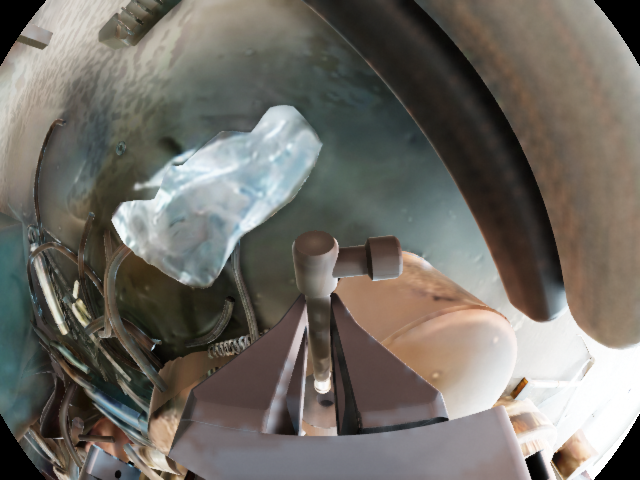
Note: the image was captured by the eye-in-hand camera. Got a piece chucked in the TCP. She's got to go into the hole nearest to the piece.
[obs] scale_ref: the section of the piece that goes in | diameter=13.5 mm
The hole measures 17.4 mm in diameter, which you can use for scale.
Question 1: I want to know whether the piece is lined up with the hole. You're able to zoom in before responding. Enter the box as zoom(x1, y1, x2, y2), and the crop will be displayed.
zoom(270, 320, 370, 420)
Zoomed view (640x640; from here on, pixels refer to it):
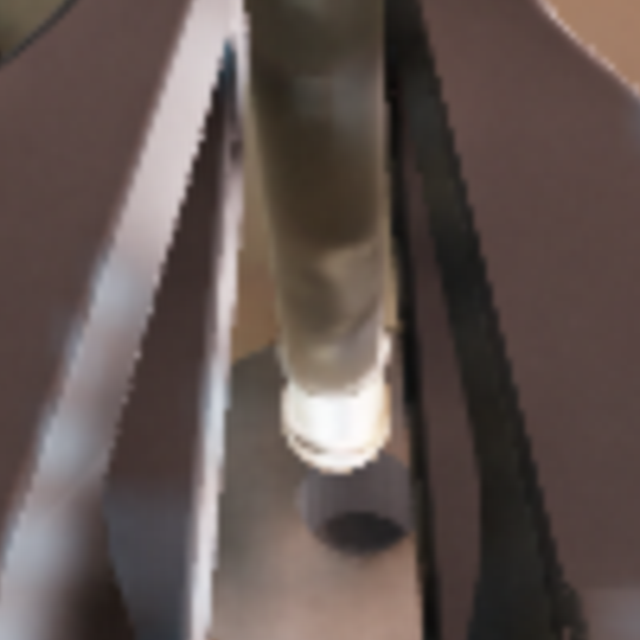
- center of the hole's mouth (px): (360, 500)
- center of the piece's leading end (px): (337, 426)
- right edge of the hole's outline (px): (422, 499)
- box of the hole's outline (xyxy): [298, 447, 422, 554]
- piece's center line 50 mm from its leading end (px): (329, 287)
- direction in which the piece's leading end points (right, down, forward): [0.03, 0.78, 0.63]
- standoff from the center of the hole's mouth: 2.5 cm
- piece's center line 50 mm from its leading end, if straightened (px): (332, 226)
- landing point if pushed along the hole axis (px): (339, 500)

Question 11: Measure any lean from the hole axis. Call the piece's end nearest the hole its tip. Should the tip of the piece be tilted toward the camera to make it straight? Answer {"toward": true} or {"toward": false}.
{"toward": true}

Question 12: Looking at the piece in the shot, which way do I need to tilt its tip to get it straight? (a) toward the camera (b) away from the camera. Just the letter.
a

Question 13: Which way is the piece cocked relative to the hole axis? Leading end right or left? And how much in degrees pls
0°

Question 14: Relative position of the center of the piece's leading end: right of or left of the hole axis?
left

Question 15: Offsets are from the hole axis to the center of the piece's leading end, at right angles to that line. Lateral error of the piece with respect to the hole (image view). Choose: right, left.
Left
